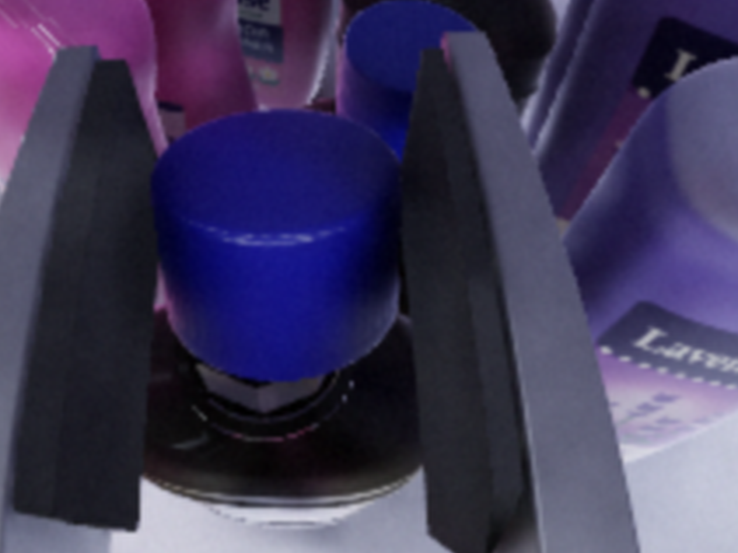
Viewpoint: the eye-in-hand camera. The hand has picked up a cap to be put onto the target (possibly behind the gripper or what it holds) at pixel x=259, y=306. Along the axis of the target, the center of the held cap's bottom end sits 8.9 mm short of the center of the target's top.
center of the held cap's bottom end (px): (282, 293)
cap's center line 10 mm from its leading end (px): (278, 228)
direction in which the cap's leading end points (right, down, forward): [0.04, 0.87, 0.49]
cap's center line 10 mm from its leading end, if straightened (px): (280, 255)
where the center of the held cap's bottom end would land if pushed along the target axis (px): (283, 319)

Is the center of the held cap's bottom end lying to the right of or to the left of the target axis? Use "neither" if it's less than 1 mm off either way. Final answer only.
right

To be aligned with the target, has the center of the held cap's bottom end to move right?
no

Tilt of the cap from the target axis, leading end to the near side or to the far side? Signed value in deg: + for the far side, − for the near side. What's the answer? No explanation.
-22.9

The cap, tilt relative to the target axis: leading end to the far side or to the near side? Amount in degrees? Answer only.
22.9° to the near side

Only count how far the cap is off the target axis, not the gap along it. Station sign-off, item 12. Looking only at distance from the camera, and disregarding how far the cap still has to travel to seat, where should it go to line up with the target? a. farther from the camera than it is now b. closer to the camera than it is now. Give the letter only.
a

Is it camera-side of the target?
Yes.
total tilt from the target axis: 22.9°
